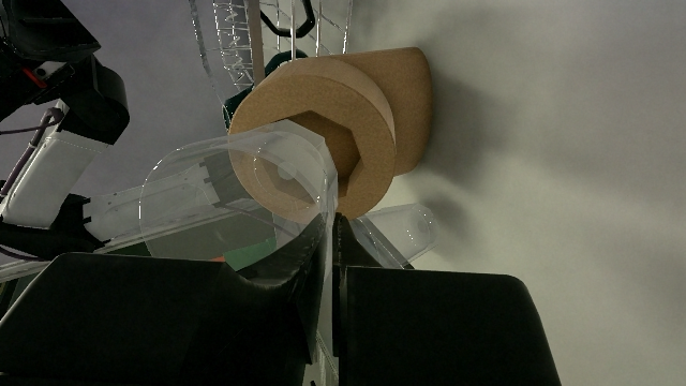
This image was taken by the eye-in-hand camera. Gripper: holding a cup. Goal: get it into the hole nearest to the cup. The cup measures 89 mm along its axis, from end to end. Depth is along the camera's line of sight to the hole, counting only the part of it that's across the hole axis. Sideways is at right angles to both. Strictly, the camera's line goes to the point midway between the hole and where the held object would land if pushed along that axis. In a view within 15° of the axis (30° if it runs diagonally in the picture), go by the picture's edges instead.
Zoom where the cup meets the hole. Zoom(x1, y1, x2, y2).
zoom(140, 10, 460, 330)
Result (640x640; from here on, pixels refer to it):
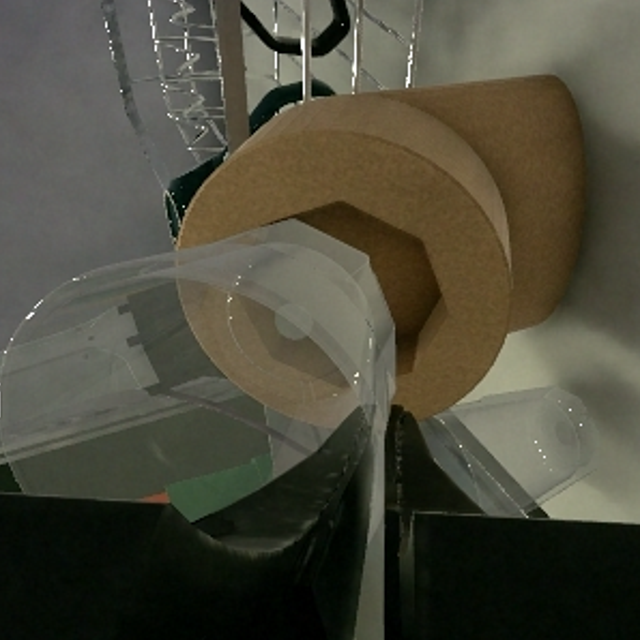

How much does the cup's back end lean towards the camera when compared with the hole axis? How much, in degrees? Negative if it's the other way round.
10

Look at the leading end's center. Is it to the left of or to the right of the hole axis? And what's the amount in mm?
left, 12.2 mm

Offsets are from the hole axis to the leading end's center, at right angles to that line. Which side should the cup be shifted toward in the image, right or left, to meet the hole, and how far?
Right, 12.2 mm
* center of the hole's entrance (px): (341, 303)
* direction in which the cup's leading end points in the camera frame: [0.10, -0.41, 0.91]
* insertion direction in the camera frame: [0.10, -0.57, 0.81]
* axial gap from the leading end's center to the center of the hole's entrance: 13.3 mm
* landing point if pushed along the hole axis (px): (305, 298)
